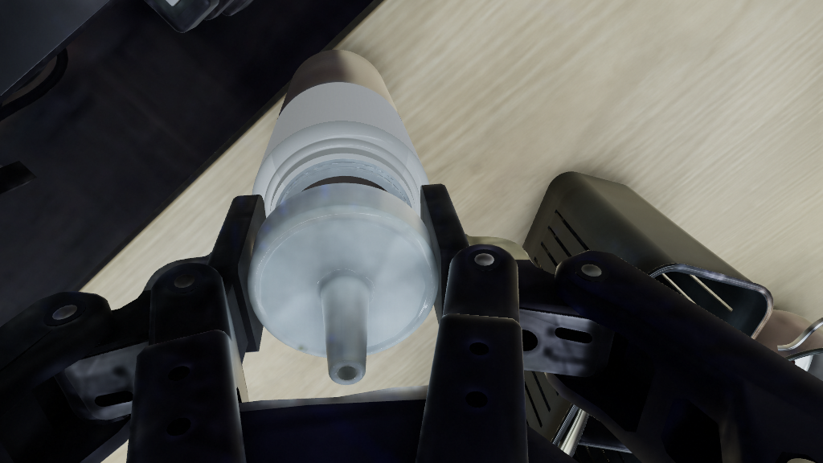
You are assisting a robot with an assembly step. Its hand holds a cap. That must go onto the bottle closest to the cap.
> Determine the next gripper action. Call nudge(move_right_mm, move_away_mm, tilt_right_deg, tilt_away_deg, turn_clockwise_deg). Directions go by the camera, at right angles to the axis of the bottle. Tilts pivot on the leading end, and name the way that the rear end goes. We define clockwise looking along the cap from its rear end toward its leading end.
nudge(0.4, -0.2, 1, -5, 0)
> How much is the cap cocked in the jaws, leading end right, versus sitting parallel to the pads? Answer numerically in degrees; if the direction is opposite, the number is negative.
0
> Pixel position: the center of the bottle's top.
(345, 233)
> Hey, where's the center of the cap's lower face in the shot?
(344, 262)
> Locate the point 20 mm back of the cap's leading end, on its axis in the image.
(346, 321)
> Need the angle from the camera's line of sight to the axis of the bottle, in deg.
26
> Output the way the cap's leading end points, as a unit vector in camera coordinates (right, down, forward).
[-0.12, -0.52, 0.85]
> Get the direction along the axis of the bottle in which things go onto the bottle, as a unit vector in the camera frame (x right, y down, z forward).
[-0.13, -0.44, 0.89]
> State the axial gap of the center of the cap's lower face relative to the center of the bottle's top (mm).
14
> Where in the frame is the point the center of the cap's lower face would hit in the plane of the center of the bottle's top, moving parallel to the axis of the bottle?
(343, 234)
